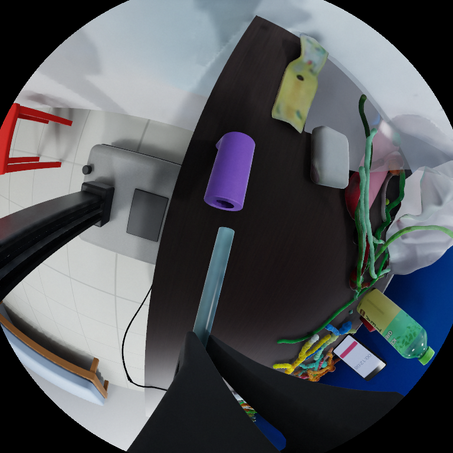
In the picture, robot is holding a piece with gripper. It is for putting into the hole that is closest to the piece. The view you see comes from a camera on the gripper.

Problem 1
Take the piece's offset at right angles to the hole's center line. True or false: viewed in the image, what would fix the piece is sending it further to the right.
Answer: False
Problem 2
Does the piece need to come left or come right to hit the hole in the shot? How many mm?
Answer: Left, 4.7 mm
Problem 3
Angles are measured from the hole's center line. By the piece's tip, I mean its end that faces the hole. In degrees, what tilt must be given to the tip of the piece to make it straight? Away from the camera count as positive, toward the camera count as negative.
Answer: -9°
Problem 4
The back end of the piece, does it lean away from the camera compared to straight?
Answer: No
